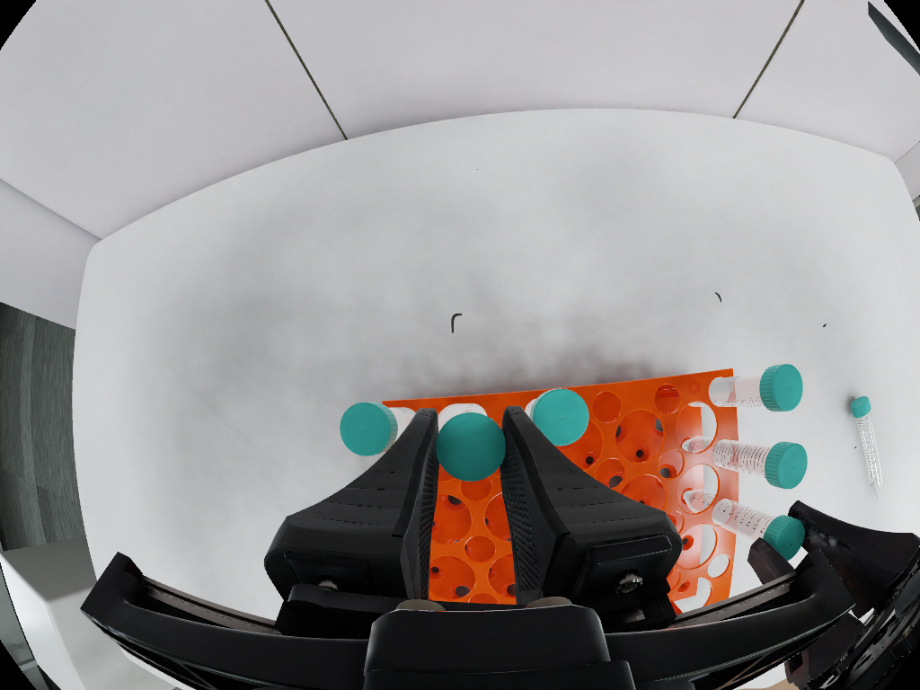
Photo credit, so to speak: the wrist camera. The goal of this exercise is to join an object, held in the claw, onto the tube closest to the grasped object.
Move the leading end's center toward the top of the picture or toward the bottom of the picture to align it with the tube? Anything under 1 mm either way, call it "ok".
Up
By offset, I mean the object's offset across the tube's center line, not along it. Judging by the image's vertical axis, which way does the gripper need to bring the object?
Up
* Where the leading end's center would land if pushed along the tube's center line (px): (473, 440)
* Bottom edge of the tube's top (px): (457, 449)
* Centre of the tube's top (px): (457, 426)
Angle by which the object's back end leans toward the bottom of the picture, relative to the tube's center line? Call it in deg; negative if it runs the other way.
-3
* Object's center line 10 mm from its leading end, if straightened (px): (467, 448)
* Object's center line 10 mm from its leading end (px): (471, 447)
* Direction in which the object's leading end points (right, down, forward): [0.00, 0.20, 0.98]
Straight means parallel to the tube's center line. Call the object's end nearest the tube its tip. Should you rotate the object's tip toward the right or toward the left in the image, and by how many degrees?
Toward the right, 6°
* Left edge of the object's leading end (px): (436, 444)
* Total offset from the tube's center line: 8 mm
